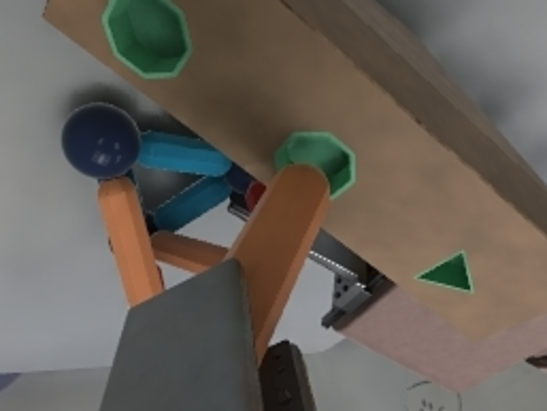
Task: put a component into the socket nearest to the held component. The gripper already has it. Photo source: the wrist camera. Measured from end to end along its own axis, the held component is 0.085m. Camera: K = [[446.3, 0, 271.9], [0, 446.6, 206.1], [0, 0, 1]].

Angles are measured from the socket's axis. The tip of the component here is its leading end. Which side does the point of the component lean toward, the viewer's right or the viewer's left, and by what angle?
The viewer's right, 7.6°
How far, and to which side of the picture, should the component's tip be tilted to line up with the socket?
7.6° to the left
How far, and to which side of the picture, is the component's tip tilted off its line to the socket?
7.6° to the right
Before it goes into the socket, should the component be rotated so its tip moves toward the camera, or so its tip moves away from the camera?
It should be rotated so its tip moves away from the camera.
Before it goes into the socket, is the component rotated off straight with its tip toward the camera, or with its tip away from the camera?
It's rotated with its tip toward the camera.
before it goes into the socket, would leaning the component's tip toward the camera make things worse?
yes
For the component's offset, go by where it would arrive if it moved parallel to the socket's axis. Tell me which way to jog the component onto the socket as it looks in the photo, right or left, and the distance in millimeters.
Right, 1.0 millimeters
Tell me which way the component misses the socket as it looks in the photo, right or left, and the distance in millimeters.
Left, 1.0 millimeters
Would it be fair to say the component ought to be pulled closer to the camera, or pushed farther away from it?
pulled
